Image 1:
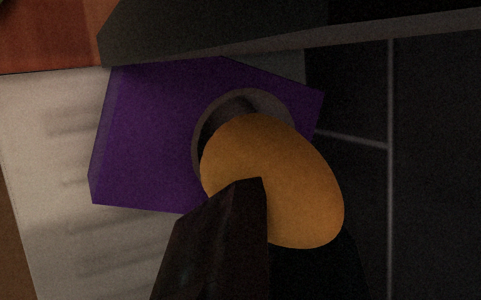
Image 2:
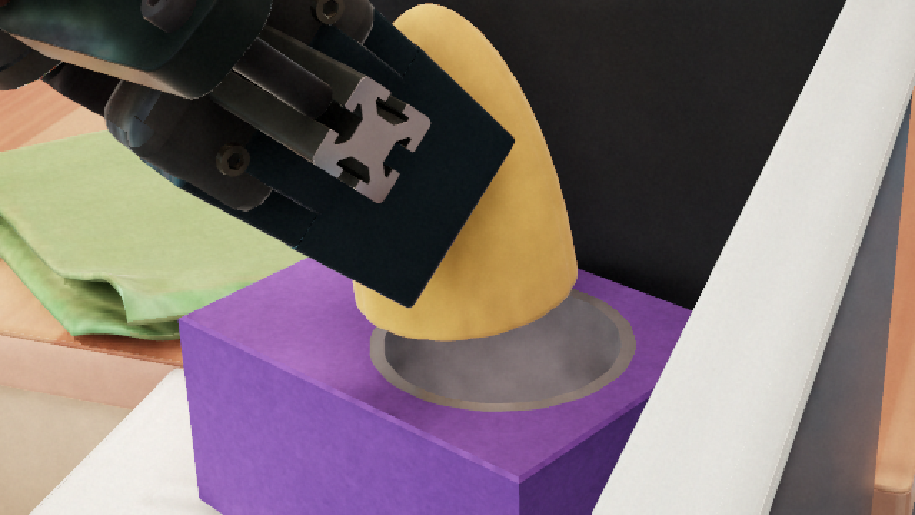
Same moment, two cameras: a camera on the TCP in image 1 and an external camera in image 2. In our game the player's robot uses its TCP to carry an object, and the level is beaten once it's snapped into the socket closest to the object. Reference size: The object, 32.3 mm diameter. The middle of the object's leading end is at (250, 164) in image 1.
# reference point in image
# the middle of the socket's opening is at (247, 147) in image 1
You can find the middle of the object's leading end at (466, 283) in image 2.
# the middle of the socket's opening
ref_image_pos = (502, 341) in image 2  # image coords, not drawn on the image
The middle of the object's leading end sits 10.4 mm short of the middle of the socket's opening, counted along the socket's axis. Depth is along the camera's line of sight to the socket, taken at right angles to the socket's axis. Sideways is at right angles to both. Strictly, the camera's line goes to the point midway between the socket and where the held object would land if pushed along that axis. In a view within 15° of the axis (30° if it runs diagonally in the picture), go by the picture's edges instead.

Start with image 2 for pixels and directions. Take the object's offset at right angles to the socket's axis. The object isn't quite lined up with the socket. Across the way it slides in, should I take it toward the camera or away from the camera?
away
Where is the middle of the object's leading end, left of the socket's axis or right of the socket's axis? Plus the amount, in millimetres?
left, 5.1 mm
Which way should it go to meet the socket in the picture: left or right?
Right
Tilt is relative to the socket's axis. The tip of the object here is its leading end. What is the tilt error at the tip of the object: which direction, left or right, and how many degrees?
Right, 6°
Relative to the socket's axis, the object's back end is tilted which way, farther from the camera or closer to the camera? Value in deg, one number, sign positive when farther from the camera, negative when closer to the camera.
-3
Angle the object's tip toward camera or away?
toward
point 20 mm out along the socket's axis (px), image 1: (277, 159)
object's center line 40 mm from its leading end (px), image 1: (324, 223)
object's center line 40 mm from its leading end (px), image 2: (429, 26)
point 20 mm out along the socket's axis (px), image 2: (499, 219)
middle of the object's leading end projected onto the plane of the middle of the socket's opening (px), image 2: (468, 345)
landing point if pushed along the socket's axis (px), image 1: (236, 157)
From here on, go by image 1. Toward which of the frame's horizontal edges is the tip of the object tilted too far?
Toward the top edge
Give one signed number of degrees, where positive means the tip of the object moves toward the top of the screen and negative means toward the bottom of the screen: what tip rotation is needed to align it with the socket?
-6
